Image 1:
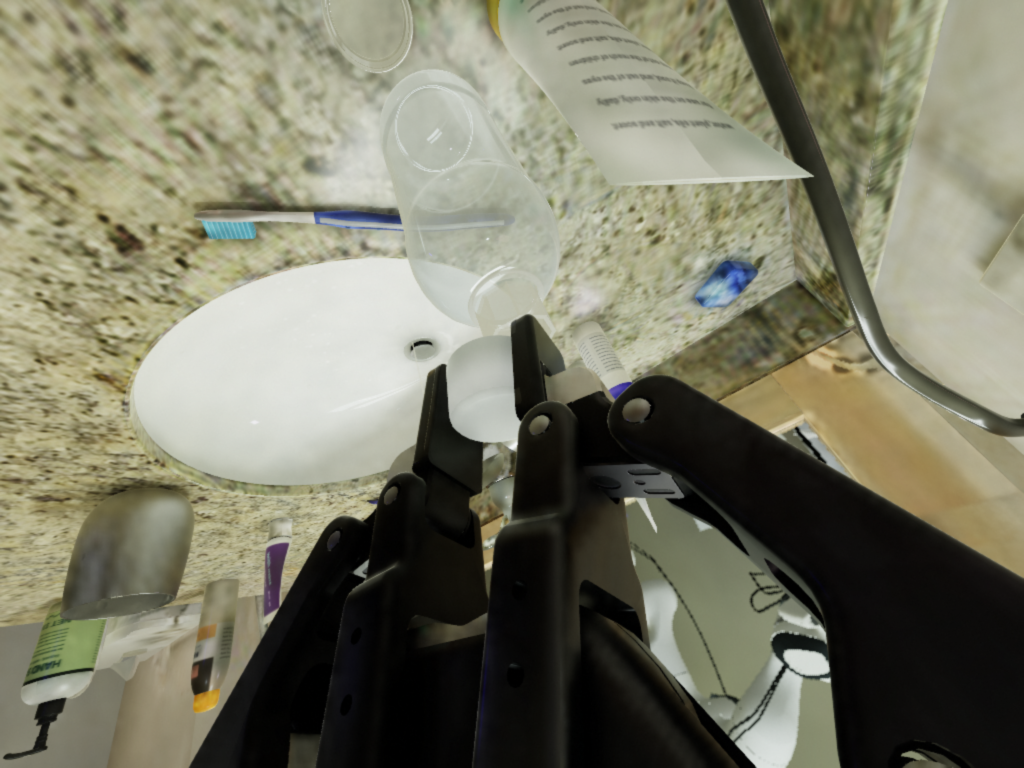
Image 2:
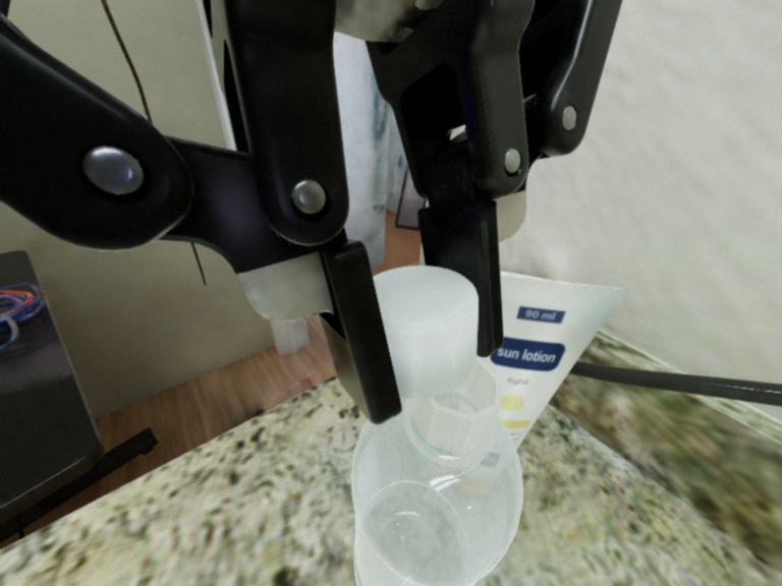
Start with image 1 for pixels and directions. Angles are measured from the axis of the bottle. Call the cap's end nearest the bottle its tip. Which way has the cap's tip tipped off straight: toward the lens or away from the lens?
Away from the lens, by 6.0°.
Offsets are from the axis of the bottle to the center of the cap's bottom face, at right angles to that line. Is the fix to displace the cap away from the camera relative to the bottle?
Yes
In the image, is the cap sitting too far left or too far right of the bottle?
Left
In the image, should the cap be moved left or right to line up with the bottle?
Right
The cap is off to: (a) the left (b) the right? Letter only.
a
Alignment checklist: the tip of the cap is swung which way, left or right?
right
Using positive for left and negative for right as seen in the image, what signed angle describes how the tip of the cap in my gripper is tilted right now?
-7.4°
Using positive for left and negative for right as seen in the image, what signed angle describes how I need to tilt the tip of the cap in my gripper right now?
7.4°
